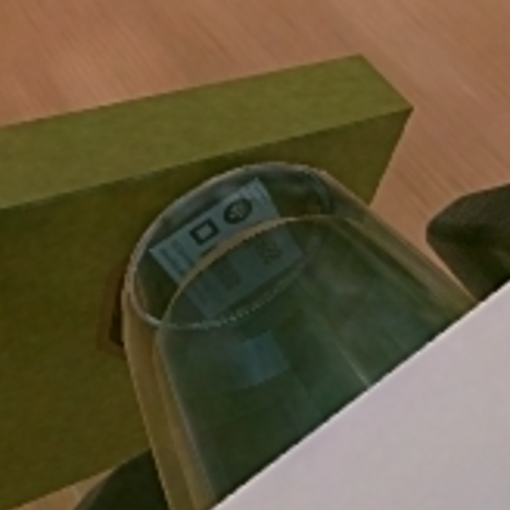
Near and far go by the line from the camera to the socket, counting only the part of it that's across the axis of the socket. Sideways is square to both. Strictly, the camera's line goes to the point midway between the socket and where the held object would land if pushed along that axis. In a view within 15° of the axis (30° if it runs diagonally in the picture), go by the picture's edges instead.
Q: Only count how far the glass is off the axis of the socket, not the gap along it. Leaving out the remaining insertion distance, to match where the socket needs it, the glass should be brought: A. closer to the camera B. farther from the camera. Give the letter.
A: B
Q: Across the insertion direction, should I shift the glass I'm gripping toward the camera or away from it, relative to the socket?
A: I should shift it away from the camera.
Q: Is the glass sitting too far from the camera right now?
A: No
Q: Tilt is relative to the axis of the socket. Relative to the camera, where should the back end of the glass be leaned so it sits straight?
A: Away from the camera
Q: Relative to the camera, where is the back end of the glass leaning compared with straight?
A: Toward the camera
